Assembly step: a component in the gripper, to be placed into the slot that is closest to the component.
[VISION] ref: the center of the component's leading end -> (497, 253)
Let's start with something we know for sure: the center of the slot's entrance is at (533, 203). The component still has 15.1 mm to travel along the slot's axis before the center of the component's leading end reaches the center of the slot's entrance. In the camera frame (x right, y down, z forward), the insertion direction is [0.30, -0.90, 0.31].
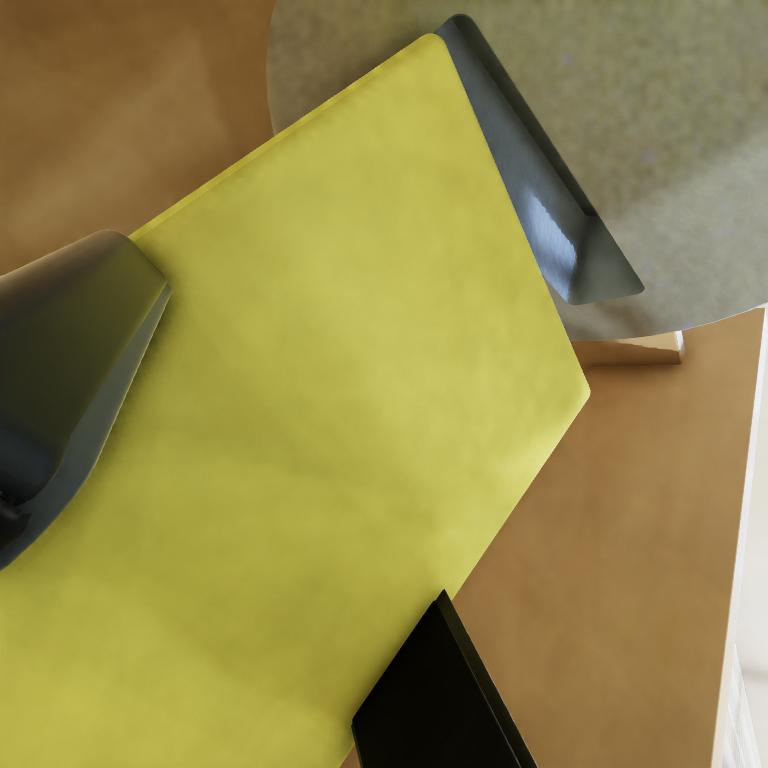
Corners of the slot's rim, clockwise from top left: (376, 83), (463, 6), (650, 291), (570, 306)
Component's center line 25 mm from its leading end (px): (416, 341)
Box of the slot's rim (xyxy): [376, 6, 650, 306]
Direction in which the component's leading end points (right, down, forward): [0.63, -0.69, 0.35]
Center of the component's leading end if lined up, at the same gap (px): (517, 264)
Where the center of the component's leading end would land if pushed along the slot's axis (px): (513, 192)
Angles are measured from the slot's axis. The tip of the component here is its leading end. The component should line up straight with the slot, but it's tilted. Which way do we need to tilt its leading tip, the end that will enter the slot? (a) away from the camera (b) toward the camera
b
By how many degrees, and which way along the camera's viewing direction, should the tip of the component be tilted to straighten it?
8° toward the camera
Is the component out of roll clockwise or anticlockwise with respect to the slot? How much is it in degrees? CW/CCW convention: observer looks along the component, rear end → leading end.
2° clockwise
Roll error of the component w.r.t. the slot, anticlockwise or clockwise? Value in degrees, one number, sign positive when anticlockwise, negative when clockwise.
-2
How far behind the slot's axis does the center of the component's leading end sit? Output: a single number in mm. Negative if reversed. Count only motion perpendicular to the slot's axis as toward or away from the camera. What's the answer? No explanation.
-1.9
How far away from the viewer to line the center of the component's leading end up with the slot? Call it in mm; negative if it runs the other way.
+1.9
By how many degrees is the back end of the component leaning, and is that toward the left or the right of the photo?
21°, toward the left.
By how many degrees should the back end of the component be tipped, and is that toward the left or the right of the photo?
21°, toward the right.
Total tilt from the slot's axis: 23°
